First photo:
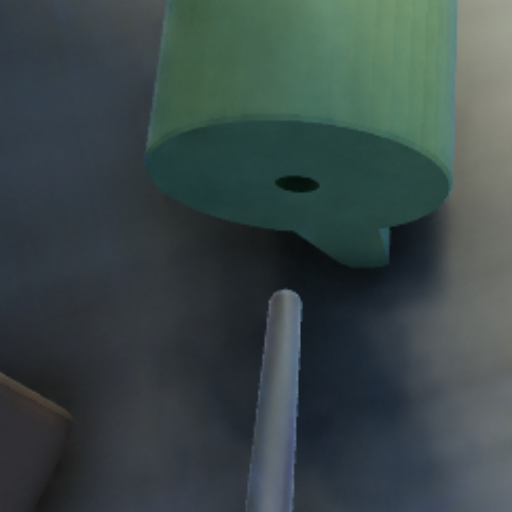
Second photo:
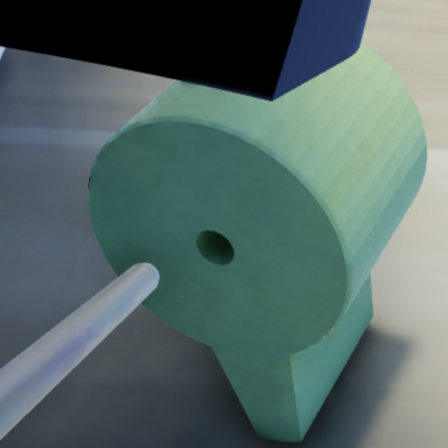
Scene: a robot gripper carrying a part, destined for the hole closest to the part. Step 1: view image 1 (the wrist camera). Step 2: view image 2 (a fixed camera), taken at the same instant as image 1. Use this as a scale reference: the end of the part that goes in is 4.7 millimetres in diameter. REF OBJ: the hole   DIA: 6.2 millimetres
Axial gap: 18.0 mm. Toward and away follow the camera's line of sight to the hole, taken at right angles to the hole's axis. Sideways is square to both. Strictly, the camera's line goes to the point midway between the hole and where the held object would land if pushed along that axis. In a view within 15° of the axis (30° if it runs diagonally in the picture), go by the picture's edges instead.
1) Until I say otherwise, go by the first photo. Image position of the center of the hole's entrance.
[297, 184]
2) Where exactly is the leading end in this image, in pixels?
[286, 291]
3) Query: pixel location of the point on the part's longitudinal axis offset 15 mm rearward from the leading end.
[277, 407]
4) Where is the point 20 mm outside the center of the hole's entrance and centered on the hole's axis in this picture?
[285, 324]
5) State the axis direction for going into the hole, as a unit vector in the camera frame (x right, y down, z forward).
[0.08, -0.94, 0.34]
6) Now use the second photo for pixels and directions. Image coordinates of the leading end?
[150, 271]
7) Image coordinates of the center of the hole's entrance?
[215, 247]
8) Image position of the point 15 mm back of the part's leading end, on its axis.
[85, 328]
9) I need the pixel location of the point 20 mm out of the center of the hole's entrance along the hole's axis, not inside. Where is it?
[145, 332]
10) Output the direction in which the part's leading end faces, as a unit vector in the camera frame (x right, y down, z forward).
[0.27, -0.45, 0.85]
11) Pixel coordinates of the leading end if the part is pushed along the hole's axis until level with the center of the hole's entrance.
[215, 198]
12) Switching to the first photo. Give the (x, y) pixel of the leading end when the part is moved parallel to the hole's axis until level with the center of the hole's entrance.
[297, 158]
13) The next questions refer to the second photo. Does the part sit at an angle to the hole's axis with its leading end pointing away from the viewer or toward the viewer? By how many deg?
9° away
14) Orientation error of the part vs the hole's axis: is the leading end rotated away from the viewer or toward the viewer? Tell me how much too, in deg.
9° away
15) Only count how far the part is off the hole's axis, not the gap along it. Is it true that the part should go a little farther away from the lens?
Yes
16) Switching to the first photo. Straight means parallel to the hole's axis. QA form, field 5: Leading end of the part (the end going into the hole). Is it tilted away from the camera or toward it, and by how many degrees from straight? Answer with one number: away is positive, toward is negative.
10°
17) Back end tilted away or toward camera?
toward
